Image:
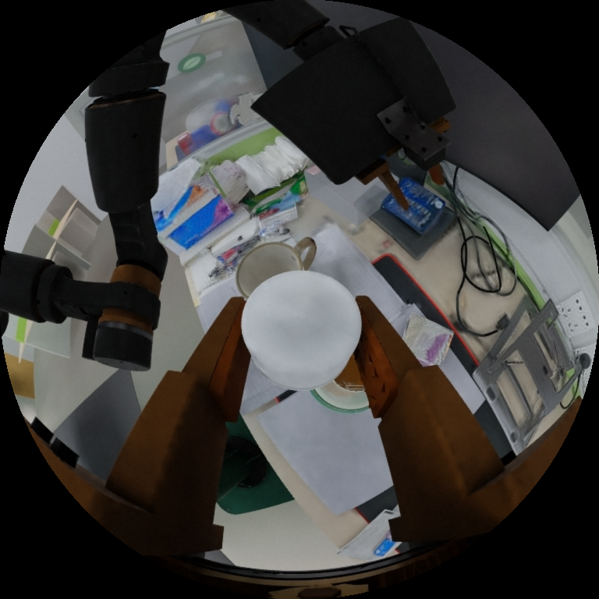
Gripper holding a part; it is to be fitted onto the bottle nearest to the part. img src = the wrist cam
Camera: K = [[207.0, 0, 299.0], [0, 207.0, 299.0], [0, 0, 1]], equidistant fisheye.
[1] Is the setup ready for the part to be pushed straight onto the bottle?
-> No. Tilt the part's rear end 10.0° left and 12.1° down in the image, pivoting on its leading end. Shift the part 20.1 mm right and 5.3 mm down in the image. Then guide it straight on.
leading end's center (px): [300, 340]
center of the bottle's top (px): [358, 362]
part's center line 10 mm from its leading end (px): [301, 326]
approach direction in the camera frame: [0.17, 0.36, 0.92]
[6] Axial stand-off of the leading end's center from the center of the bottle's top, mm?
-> Hard to tell from nearly end-on: probably 20 to 31 mm. A look from the side would settle it.
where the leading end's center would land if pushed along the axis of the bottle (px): [311, 352]
